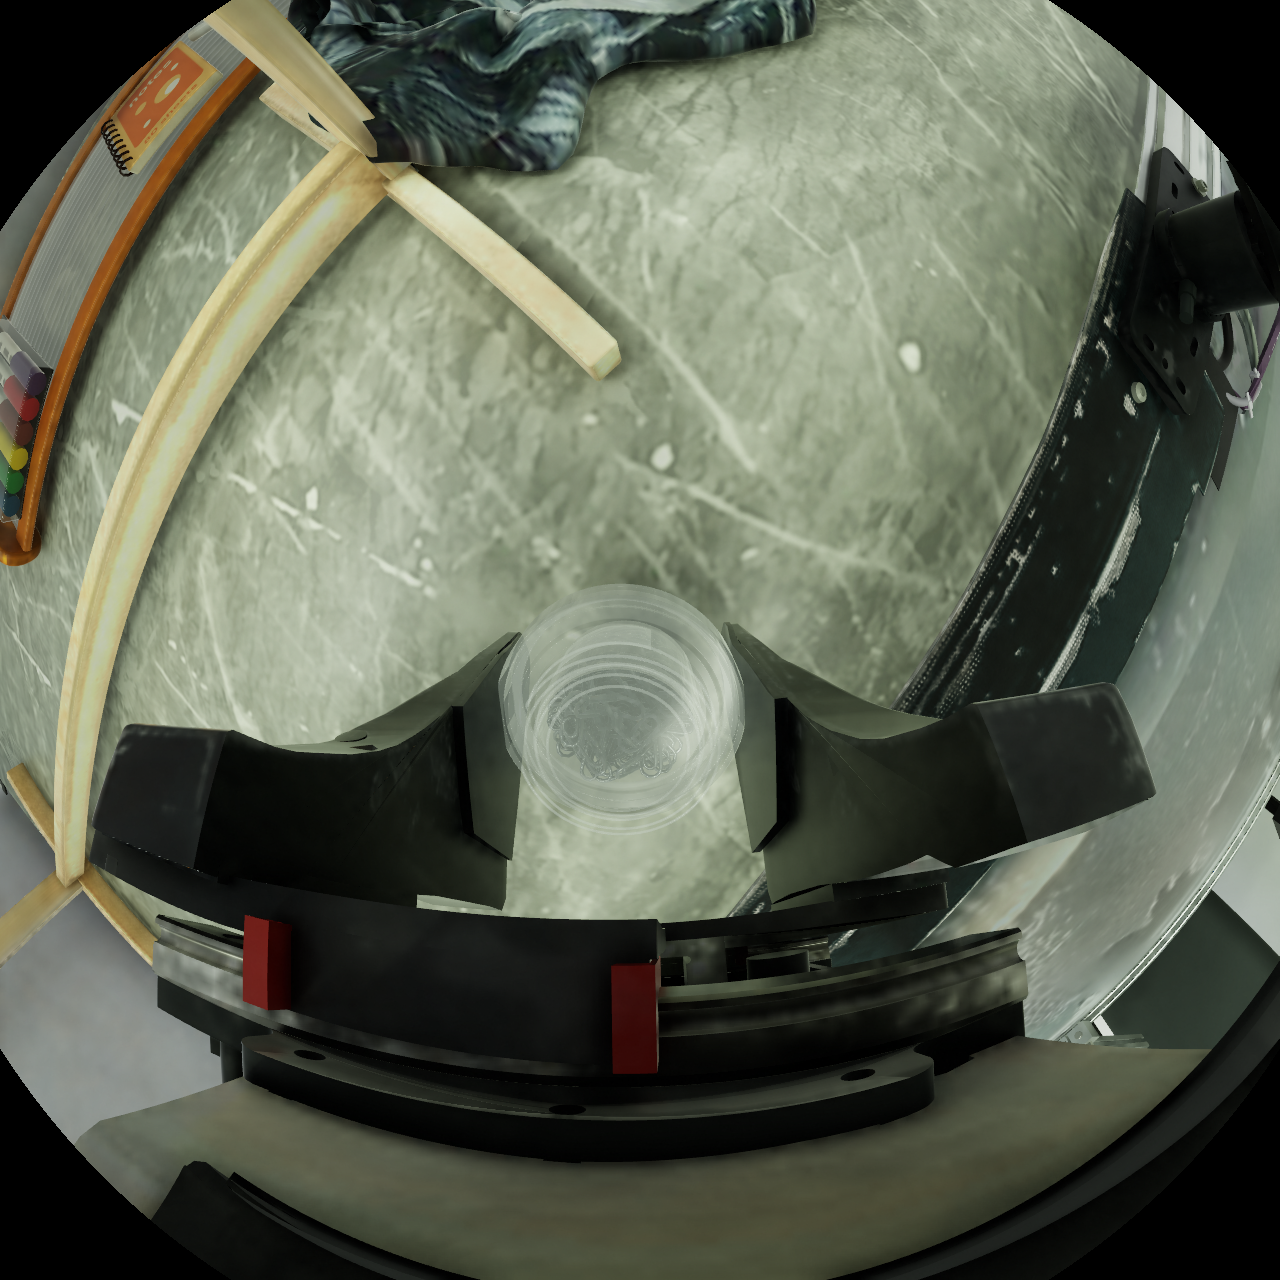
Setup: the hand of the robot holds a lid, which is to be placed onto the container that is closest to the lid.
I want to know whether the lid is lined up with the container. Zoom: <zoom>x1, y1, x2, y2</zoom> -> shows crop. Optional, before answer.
<zoom>320, 430, 830, 940</zoom>
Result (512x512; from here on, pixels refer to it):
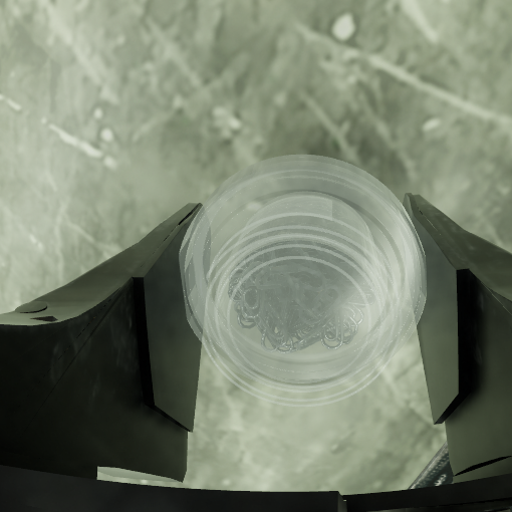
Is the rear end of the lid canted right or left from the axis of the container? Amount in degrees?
1° right
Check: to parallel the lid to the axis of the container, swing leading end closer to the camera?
No
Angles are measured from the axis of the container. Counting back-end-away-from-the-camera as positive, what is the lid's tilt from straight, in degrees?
3 degrees
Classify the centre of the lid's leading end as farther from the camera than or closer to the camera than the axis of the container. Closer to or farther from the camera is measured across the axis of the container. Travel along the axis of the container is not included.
Closer
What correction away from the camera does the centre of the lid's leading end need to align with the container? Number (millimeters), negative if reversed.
21.8
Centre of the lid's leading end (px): [303, 269]
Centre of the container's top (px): [298, 325]
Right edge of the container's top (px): [383, 334]
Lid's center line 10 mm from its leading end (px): [301, 287]
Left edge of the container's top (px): [213, 314]
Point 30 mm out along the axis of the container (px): [291, 385]
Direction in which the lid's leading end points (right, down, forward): [0.00, -0.33, 0.94]
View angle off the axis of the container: 29°
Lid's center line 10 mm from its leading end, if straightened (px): [301, 285]
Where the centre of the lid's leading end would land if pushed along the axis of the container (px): [304, 253]
